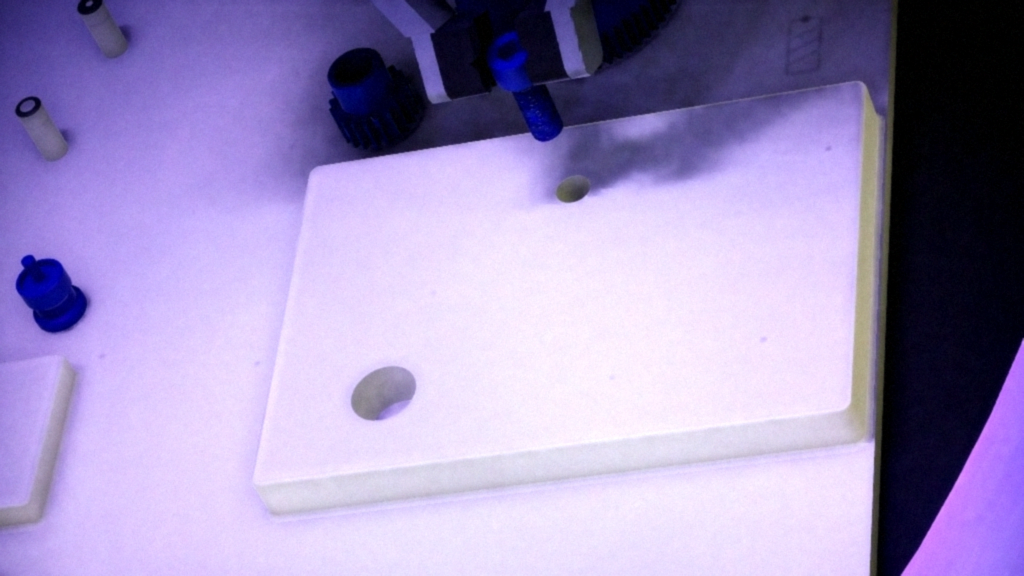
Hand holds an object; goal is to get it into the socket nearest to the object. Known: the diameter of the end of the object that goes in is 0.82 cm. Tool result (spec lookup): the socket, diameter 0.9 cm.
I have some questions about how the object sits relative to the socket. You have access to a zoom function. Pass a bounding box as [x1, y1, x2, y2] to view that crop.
[430, 0, 690, 260]
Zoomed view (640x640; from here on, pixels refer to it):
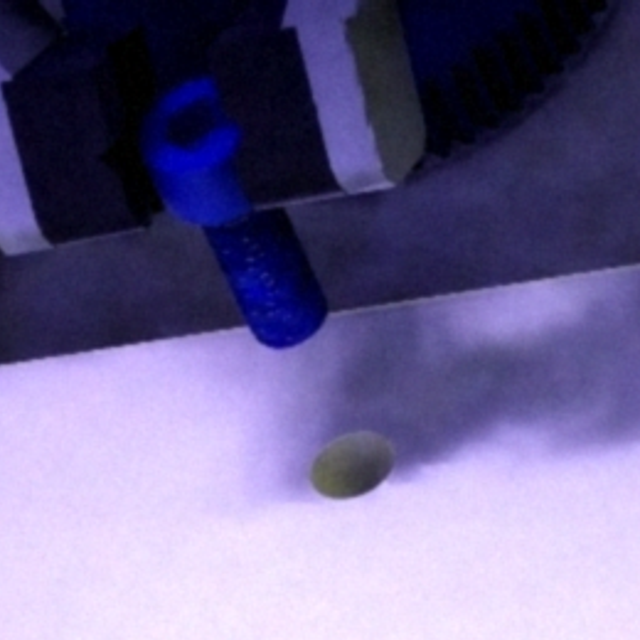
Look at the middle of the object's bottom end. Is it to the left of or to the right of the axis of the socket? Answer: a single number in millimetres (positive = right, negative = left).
0.6
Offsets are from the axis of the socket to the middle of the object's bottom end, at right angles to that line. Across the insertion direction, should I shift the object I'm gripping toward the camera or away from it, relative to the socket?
I should shift it away from the camera.
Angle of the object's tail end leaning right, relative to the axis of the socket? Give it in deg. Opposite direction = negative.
-1
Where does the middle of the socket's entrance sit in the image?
[352, 464]
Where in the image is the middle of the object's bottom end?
[290, 318]
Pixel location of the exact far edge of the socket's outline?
[339, 437]
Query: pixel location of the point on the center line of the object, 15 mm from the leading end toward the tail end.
[240, 217]
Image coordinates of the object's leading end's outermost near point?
[302, 343]
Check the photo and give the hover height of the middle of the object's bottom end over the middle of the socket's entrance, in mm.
24.9
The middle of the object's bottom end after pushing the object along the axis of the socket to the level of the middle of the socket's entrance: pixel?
[366, 482]
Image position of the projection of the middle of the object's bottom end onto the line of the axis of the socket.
[275, 300]
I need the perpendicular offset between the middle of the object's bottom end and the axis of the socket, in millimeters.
3.3
